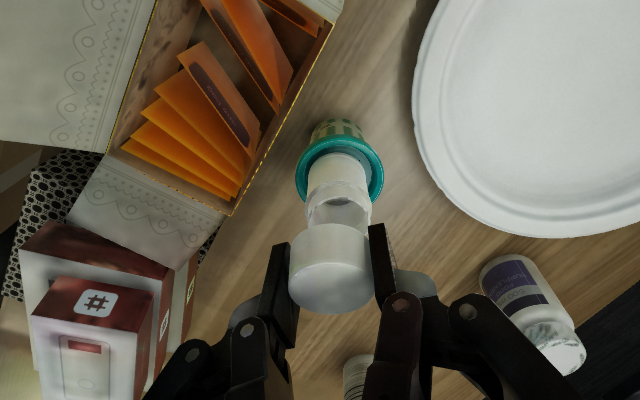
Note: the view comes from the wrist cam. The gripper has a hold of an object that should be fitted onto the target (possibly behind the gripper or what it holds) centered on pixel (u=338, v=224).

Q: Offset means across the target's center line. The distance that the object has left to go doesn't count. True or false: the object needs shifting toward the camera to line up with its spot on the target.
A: False

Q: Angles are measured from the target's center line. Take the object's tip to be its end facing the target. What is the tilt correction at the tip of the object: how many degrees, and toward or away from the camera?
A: 12.0° away from the camera

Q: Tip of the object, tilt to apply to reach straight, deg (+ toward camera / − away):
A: -12.0°

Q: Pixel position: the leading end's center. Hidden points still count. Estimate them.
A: [330, 251]

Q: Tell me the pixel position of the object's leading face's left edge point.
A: [290, 251]

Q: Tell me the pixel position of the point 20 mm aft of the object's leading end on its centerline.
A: [331, 292]

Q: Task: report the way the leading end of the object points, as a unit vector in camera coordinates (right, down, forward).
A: [0.01, -0.67, 0.74]

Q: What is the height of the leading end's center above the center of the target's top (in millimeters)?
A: 27.6 mm

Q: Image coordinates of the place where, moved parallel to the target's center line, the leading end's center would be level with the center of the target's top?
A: [331, 214]

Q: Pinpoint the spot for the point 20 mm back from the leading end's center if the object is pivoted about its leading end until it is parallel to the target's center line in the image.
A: [330, 285]
